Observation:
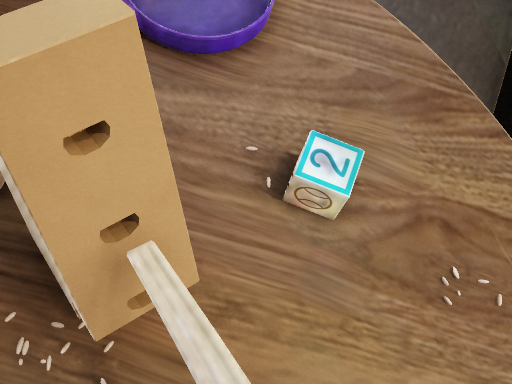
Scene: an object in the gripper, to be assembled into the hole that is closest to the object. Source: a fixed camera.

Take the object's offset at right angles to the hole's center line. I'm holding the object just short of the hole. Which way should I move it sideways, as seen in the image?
Left.
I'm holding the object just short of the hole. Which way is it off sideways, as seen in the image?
Right.
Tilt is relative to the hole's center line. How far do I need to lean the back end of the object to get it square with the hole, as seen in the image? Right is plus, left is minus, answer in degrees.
3°
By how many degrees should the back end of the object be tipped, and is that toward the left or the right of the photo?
3°, toward the right.
